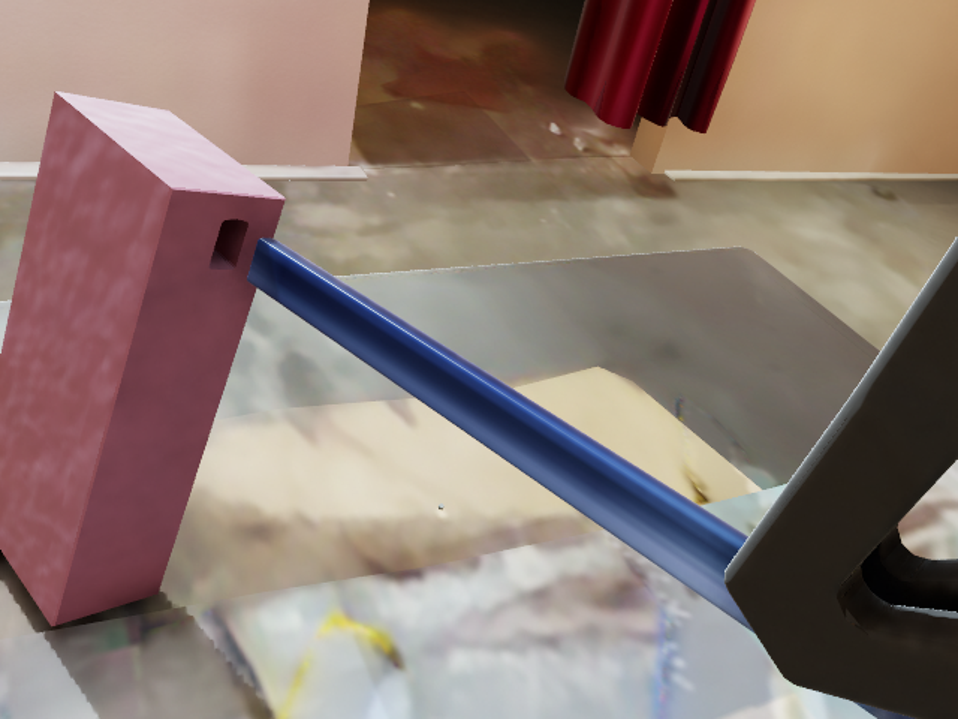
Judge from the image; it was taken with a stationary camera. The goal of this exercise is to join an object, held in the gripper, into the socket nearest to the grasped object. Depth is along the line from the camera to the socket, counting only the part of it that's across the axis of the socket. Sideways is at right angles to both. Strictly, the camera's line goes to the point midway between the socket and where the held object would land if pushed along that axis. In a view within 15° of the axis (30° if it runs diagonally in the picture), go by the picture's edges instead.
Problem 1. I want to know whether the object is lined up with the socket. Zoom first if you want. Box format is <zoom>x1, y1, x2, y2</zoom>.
<zoom>190, 150, 430, 390</zoom>
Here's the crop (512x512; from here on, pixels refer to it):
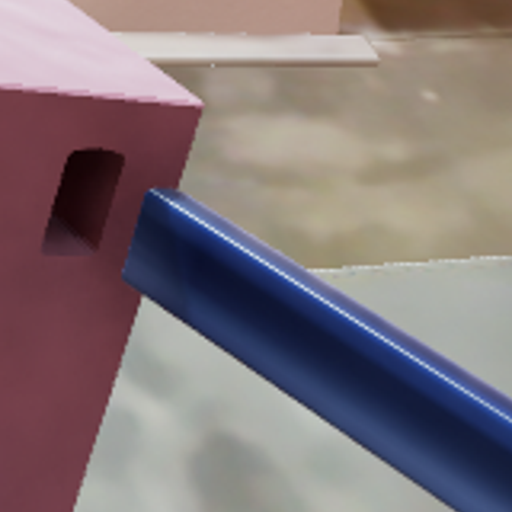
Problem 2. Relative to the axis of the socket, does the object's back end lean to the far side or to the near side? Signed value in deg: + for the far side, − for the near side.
-4
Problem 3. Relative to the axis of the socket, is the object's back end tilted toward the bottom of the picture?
No
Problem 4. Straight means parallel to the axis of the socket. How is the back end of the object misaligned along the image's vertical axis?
Tilted up
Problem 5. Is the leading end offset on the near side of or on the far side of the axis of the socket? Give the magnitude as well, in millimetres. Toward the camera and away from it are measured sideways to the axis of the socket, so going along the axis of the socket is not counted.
4.2 mm to the far side
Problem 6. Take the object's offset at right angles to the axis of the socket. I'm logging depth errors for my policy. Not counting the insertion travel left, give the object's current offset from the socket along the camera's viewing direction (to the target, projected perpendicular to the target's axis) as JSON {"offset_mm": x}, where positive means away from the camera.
{"offset_mm": 4.2}
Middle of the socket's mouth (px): (83, 202)
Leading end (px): (153, 234)
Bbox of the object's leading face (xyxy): [118, 184, 188, 283]
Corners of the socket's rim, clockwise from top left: (70, 146), (128, 150), (95, 256), (38, 255)
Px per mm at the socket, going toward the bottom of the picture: 11.7
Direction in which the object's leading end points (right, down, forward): [-0.71, -0.44, 0.55]
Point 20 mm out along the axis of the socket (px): (220, 317)
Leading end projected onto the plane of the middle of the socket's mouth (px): (124, 211)
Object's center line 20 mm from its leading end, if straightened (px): (293, 350)
